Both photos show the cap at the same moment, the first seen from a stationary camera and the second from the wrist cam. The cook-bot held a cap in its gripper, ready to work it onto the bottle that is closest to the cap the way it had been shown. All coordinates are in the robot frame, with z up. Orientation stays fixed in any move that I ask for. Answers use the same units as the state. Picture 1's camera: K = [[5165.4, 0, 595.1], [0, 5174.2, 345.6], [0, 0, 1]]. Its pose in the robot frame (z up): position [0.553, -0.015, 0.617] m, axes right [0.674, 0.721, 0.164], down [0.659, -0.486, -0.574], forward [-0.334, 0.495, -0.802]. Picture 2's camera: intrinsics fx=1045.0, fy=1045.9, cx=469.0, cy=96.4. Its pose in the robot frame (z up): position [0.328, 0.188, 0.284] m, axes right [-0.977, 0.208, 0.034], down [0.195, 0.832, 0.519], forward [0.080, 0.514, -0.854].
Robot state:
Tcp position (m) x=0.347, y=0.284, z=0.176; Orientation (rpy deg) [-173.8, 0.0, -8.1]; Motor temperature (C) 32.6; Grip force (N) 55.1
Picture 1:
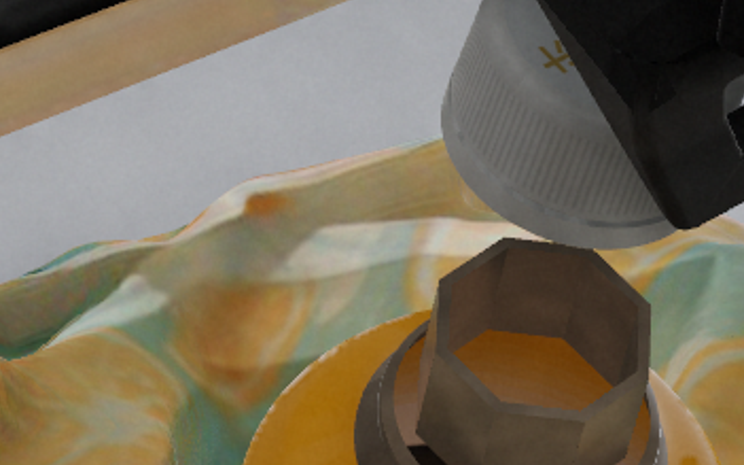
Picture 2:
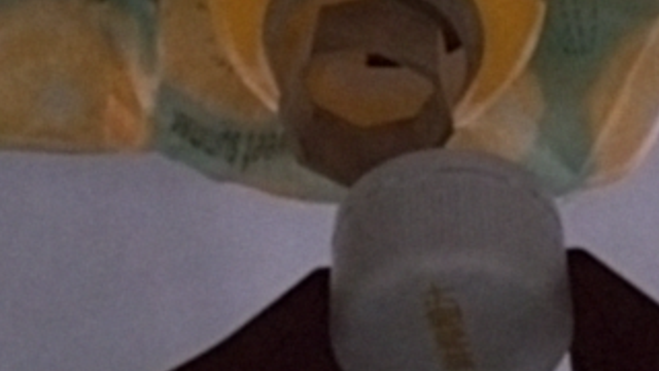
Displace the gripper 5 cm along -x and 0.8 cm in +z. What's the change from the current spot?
x=-0.050, y=0.000, z=0.008
